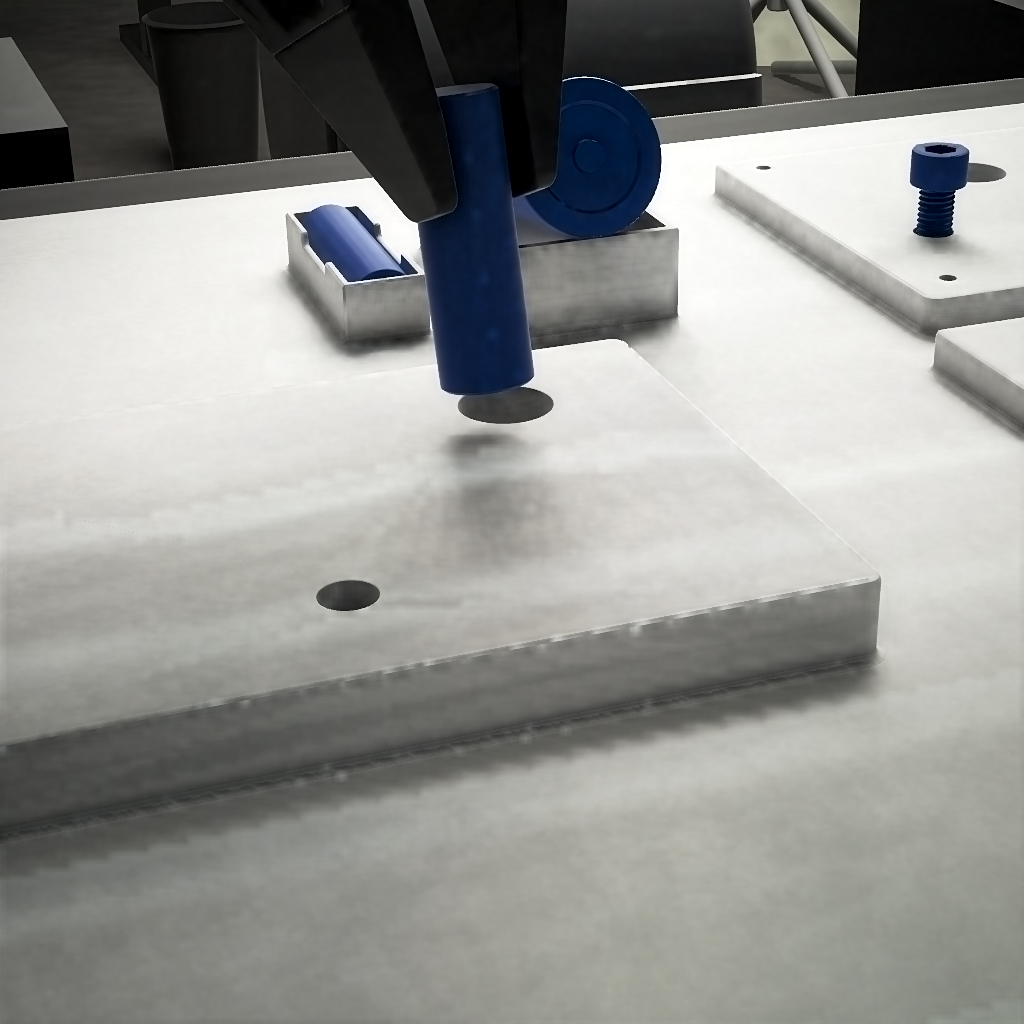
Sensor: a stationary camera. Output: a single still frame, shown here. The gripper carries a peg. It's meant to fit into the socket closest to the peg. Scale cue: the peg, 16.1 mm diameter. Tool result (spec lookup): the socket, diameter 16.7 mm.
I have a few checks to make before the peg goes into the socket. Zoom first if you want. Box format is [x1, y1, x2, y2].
[170, 0, 800, 630]
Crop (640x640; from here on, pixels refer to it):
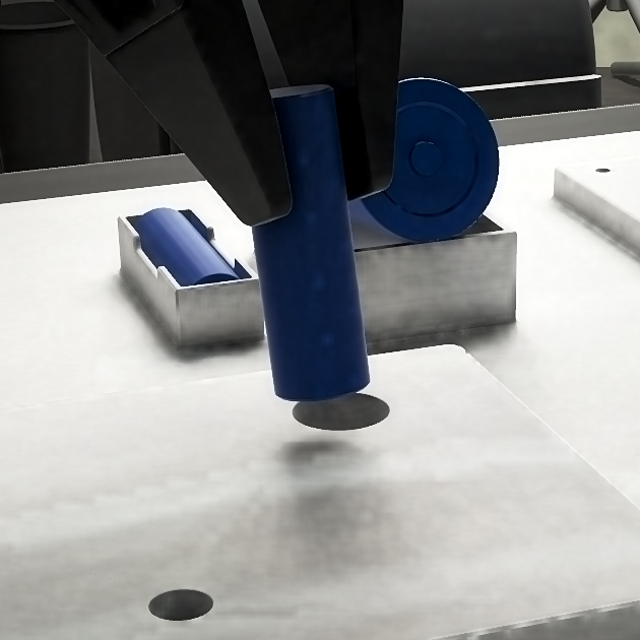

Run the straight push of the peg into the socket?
Not yet. Tilt the peg's top 6° to the right and 8° toward the viewer, pivoting on its bottom. Move the peg 0.3 cm to the right and 1.1 cm away from the viewer. Then push it straight in.

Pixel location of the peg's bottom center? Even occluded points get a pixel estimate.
x=322, y=389

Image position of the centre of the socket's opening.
x=340, y=410

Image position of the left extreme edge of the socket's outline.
x=292, y=411

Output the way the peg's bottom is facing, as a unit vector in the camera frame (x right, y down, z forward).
[0.13, 0.94, 0.30]

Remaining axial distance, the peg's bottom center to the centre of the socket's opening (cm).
0.9 cm

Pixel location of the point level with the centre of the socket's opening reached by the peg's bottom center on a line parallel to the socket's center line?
x=324, y=436
